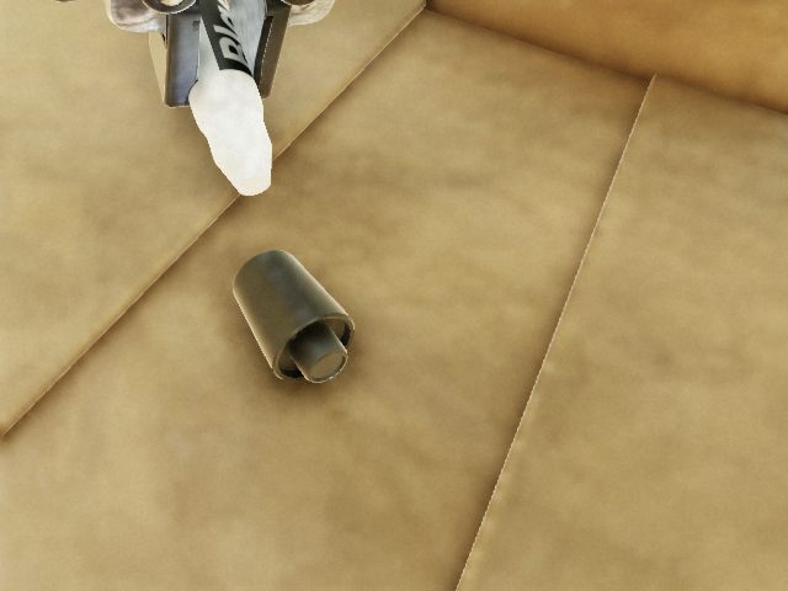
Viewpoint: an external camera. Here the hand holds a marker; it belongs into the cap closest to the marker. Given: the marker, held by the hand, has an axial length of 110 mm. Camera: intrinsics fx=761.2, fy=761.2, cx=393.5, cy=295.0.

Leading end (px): (254, 185)
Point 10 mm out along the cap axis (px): (244, 248)
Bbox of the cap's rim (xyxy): [233, 250, 294, 302]
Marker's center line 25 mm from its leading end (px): (226, 104)
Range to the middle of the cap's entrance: 16.8 cm
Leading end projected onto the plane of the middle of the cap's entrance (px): (307, 254)
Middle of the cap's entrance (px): (264, 276)
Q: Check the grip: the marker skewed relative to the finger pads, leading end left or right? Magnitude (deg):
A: 0 degrees
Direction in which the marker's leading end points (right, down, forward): [0.34, 0.87, -0.36]
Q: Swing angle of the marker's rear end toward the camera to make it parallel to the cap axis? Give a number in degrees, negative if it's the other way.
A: -11
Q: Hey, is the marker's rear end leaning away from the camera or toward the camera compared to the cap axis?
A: Toward
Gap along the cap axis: 2.61 cm
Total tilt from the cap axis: 19 degrees
